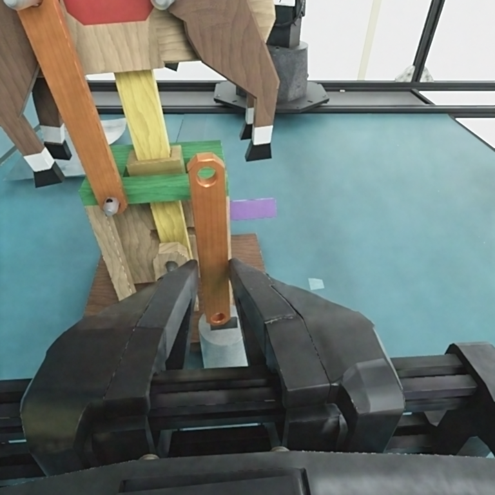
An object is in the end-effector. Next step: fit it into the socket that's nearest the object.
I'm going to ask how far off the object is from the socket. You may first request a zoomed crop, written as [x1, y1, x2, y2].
[170, 240, 270, 340]
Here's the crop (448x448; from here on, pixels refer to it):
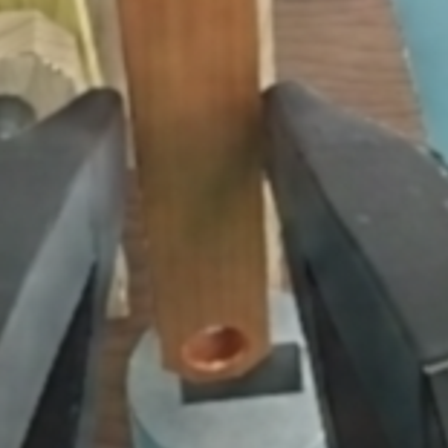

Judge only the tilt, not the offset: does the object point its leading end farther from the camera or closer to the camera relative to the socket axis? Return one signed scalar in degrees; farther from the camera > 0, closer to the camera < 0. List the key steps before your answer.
If it were straight, the object would be seen about 37° from end-on
It's seen about 36° from end-on
Its rear end leans 37 - 36 = 1° closer to the camera, so its leading end points farther from the camera
Answer: +1

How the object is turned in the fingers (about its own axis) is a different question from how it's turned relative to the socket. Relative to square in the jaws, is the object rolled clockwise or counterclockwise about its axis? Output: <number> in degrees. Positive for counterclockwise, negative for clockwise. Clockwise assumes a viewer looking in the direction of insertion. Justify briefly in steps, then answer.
Across its leading end, its midline runs from (181, 367) to (248, 356)
Square in the fingers, that would run from (181, 363) to (249, 359)
So it's rolled about 7° counterclockwise
Answer: +7

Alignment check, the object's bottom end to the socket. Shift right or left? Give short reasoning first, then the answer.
Leading end at (215, 361), socket at (239, 372)
Gap along the axis ≈ 3.2 mm
Pushed straight in, it lands at (216, 376)
Its miss has a component of 23.3 px left
Scale that way ≈ 7.63 px/mm
Offset = 23.3 / 7.63 = 3.1 mm
Answer: Right

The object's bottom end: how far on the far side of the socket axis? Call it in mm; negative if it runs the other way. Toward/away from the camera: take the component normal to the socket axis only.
-0.3

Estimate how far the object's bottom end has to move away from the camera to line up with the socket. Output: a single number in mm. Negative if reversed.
+0.3
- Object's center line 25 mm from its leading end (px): (205, 237)
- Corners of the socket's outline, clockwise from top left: (175, 353), (298, 340), (305, 393), (178, 406)
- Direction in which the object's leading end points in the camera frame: [-0.01, 0.74, 0.67]
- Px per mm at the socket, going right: 7.6
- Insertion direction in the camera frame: [-0.01, 0.76, 0.66]
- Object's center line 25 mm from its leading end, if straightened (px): (204, 234)
